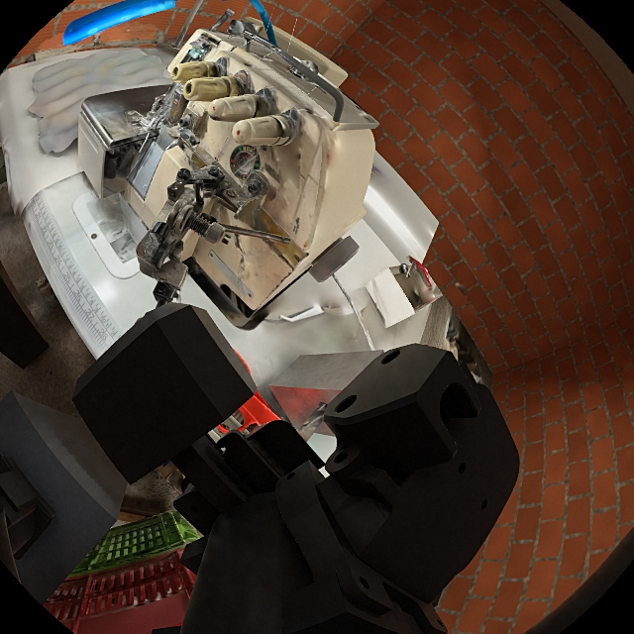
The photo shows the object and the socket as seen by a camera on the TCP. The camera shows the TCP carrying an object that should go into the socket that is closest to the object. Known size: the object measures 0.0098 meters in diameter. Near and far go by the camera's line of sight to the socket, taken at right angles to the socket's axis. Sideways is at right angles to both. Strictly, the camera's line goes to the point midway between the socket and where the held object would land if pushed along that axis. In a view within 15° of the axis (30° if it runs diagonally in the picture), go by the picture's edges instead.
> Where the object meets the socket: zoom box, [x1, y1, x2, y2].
[250, 350, 350, 450]
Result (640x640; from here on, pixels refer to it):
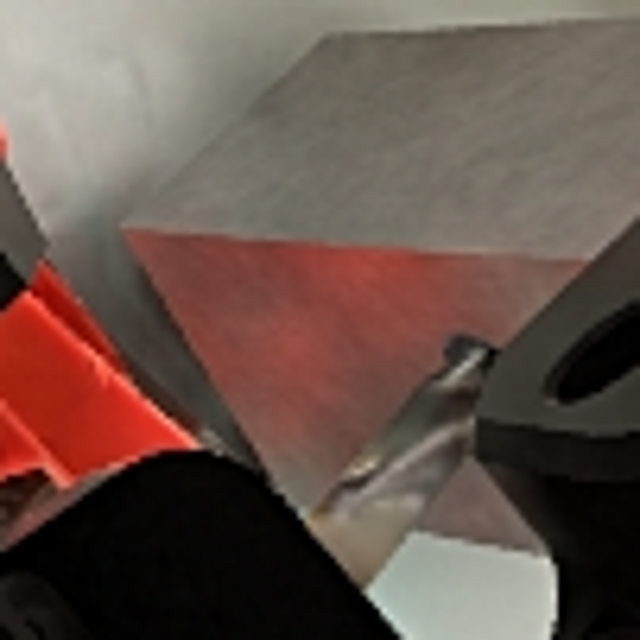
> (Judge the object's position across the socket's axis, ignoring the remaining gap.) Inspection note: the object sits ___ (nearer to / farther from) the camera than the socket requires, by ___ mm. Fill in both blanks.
Nearer to, 9.9 mm
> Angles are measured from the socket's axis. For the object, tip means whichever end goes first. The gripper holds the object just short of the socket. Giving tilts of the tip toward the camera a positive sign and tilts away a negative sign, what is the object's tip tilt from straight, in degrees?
-9.3°
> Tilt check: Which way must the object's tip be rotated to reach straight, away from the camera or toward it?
The tip must be rotated 9.3° toward the camera.
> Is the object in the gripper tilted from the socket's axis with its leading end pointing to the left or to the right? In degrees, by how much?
left, 1.6°
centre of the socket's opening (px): [482, 367]
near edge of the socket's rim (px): [496, 349]
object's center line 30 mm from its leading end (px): [360, 525]
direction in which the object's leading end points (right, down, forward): [0.47, -0.36, 0.80]
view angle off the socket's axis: 58.3°
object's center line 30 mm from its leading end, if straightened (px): [340, 536]
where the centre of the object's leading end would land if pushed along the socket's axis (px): [508, 335]
